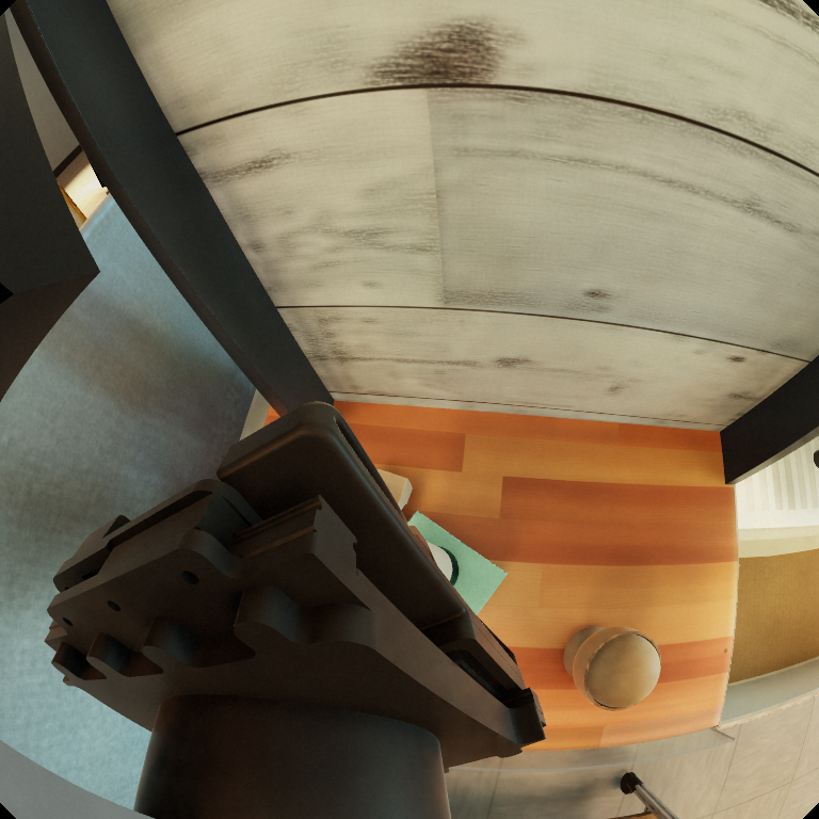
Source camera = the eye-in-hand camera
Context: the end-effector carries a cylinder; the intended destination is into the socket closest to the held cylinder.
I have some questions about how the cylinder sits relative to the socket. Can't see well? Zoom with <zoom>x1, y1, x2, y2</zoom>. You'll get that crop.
<zoom>370, 510, 480, 620</zoom>
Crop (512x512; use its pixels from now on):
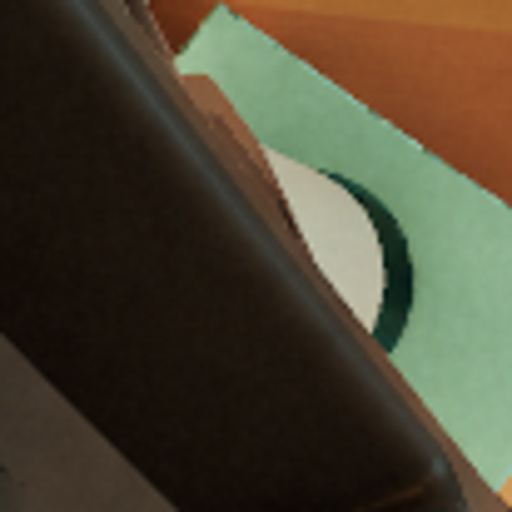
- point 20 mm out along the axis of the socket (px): [285, 282]
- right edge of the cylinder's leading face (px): [384, 274]
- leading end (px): [267, 280]

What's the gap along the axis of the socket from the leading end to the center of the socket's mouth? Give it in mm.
Can't tell exactly when looking along the axis: probably 0 to 12 mm. A side view would settle it.
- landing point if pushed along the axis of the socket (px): [272, 280]
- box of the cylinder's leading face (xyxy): [155, 164, 384, 397]
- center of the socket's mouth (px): [295, 283]
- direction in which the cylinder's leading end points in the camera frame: [0.35, 0.46, 0.82]
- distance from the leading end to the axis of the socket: 2.8 mm
